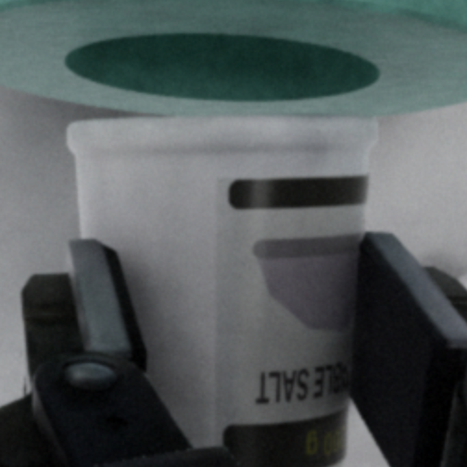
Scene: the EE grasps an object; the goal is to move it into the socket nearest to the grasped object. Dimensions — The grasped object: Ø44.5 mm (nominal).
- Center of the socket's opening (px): (219, 71)
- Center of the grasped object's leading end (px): (219, 116)
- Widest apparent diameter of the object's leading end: 310 px
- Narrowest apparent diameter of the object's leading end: 6 px
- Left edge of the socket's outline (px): (64, 64)
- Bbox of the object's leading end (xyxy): [67, 113, 377, 118]
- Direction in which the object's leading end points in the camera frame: [-0.01, -0.99, -0.15]
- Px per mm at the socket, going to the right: 7.0
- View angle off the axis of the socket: 78.1°
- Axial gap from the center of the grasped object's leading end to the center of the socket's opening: 6 mm
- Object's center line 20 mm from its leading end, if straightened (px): (209, 253)
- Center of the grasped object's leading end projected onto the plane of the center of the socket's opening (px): (223, 72)

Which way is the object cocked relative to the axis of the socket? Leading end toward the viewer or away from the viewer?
Toward

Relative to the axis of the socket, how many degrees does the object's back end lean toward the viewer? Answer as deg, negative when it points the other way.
-8.9

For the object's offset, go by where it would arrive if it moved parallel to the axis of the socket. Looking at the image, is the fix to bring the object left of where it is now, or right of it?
The fix is to bring it left.

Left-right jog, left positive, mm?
1 mm

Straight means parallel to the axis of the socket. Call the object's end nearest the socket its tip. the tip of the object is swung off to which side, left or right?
left

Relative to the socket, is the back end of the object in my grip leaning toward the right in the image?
Yes
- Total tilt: 9.6°
